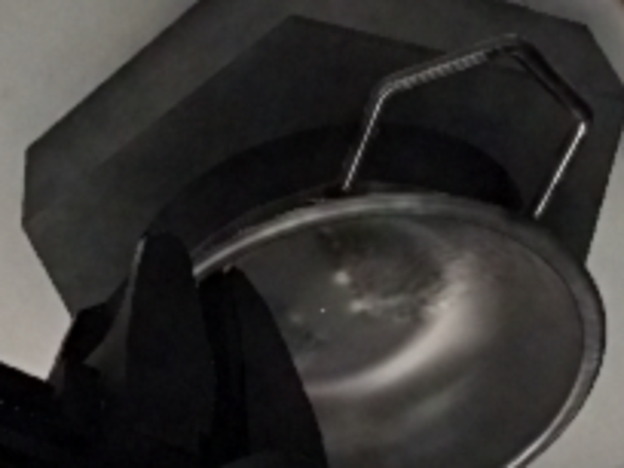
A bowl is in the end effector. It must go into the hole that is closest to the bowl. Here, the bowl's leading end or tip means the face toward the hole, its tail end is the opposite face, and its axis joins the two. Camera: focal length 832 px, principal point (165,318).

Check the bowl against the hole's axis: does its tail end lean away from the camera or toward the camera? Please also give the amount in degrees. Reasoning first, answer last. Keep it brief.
If it were straight, the bowl would be seen about 54° from end-on
It's seen about 44° from end-on
Its tail end leans 54 - 44 = 10° toward the camera, so its leading end points away from the camera
=> toward, 10°
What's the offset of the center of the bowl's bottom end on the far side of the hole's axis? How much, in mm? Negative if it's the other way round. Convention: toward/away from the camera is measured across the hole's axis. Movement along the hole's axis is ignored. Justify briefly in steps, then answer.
Leading end at (323,306), hole at (324,275)
Gap along the axis ≈ 4.7 mm
Pushed straight in, it lands at (320,290)
Its miss has a component of 13.2 px away from the camera
Scale that way ≈ 2.67 px/mm
Offset = 13.2 / 2.67 = 4.9 mm
=> 4.9
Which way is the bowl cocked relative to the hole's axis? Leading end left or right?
left
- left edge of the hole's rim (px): (139,318)
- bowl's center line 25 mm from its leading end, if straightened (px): (344,400)
